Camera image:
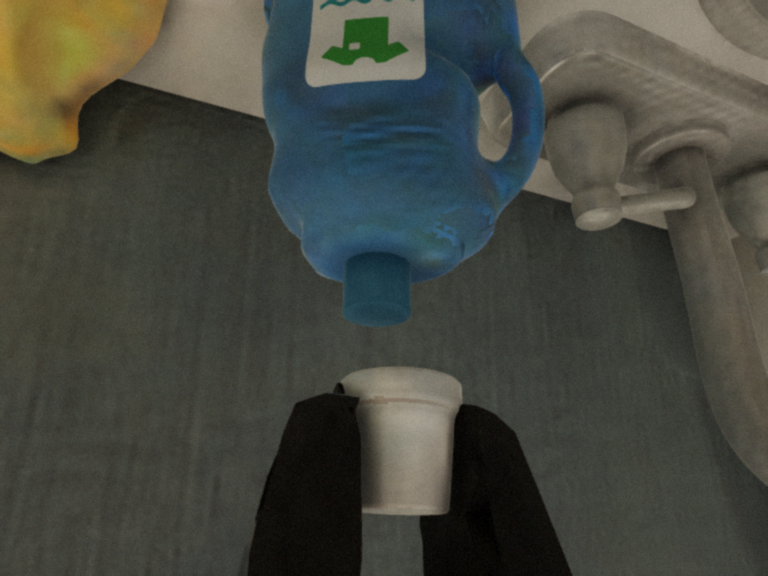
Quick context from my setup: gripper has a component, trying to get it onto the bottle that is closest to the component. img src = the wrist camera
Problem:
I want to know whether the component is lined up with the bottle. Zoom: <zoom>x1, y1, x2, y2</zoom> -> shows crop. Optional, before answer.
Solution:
<zoom>230, 256, 550, 576</zoom>
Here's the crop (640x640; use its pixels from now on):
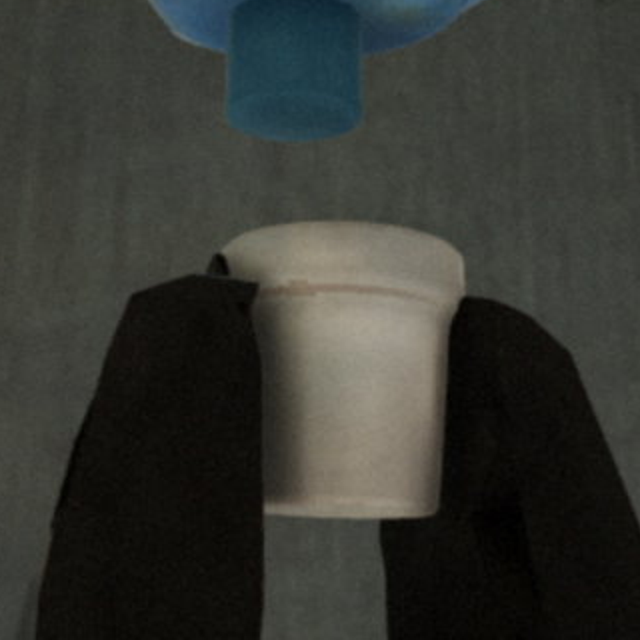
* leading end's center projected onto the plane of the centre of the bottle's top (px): (341, 112)
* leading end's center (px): (341, 258)
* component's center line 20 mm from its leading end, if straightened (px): (340, 466)
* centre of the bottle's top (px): (293, 120)

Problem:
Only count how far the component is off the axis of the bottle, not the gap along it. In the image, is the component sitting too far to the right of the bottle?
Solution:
Yes

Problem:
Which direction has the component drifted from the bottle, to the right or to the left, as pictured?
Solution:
It has drifted to the right.

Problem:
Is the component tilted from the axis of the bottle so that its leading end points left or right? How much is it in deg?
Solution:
right, 1 degree
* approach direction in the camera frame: [0.02, -0.92, 0.40]

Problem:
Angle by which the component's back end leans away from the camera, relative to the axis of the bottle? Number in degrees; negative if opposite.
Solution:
-4

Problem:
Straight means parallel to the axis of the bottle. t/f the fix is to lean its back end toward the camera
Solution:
false
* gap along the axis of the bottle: 16 mm

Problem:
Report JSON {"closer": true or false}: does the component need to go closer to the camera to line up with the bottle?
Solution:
{"closer": false}

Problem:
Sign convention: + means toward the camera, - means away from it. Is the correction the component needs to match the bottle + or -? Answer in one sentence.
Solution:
The correction is -.
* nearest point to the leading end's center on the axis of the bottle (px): (290, 263)
